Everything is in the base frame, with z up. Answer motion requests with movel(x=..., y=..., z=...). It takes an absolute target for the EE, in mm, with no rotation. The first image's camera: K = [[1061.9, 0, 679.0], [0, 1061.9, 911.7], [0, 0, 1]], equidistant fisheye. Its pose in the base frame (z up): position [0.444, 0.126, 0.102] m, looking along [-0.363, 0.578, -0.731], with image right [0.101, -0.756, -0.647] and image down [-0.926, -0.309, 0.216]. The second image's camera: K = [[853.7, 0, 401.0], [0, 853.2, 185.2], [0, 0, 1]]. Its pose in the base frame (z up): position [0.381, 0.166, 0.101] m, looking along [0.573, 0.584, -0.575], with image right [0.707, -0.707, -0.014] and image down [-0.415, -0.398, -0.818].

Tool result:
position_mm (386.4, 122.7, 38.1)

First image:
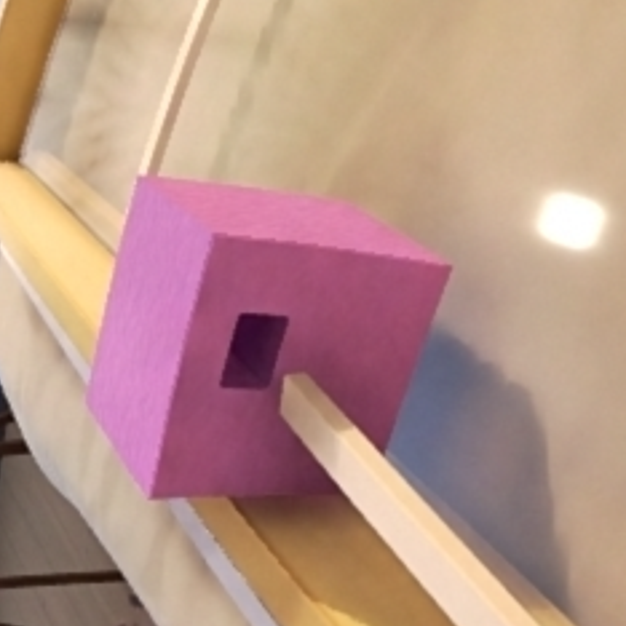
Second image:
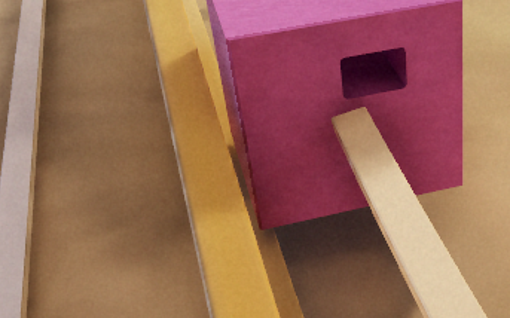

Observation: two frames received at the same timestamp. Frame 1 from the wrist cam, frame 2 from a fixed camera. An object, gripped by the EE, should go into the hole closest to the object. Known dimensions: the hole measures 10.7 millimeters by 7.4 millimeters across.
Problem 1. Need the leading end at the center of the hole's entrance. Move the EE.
movel(x=391.5, y=122.2, z=44.7)
